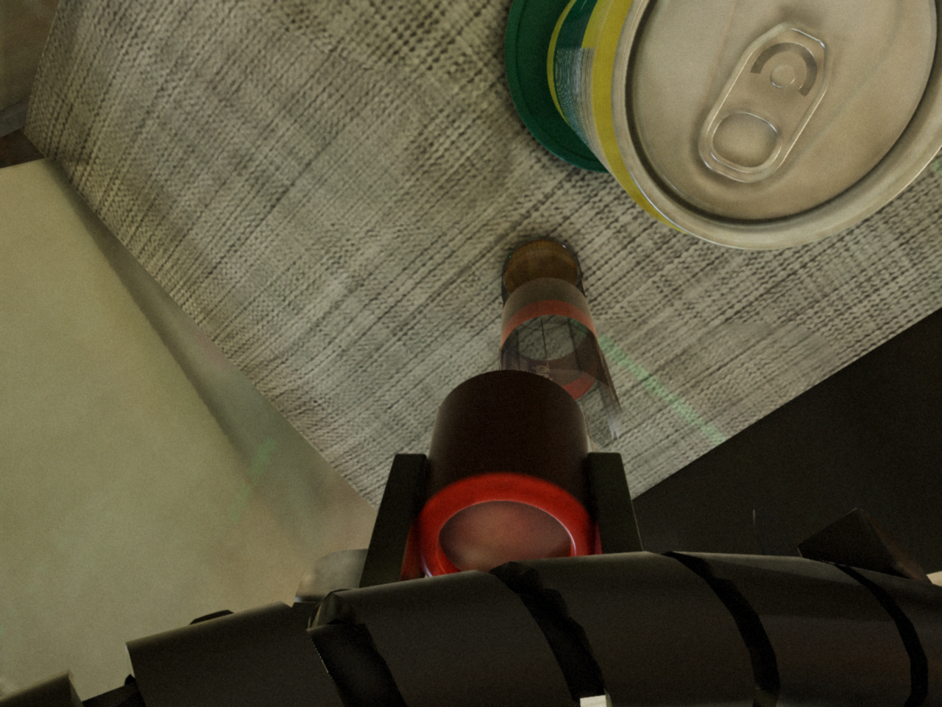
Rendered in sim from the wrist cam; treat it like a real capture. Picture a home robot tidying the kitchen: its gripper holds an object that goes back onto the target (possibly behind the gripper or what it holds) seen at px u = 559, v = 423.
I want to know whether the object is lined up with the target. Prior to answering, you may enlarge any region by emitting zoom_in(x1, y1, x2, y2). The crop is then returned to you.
zoom_in(240, 190, 620, 570)
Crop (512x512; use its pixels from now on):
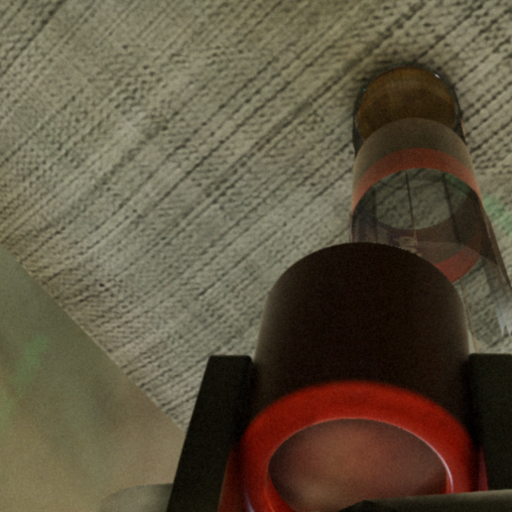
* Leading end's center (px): [363, 329]
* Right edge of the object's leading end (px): [468, 323]
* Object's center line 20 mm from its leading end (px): [362, 402]
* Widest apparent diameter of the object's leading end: 204 px
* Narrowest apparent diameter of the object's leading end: 165 px
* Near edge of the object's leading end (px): [354, 241]
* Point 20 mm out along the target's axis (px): [439, 377]
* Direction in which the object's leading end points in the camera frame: [0.06, -0.50, 0.87]
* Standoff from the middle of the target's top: 6.5 mm
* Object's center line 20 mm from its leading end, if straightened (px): [364, 396]
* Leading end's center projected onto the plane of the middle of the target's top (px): [363, 310]
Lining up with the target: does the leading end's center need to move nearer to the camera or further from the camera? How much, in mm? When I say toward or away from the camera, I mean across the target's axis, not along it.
Further, 2.0 mm
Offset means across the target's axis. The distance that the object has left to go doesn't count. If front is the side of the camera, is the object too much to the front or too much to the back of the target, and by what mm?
Too much to the front, 2.0 mm.
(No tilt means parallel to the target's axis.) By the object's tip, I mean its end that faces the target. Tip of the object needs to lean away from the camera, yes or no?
Yes
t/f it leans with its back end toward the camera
false
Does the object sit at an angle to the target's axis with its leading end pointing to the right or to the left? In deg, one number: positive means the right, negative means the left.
+1
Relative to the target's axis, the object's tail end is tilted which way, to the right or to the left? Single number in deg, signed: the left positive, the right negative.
+1
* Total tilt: 4 deg
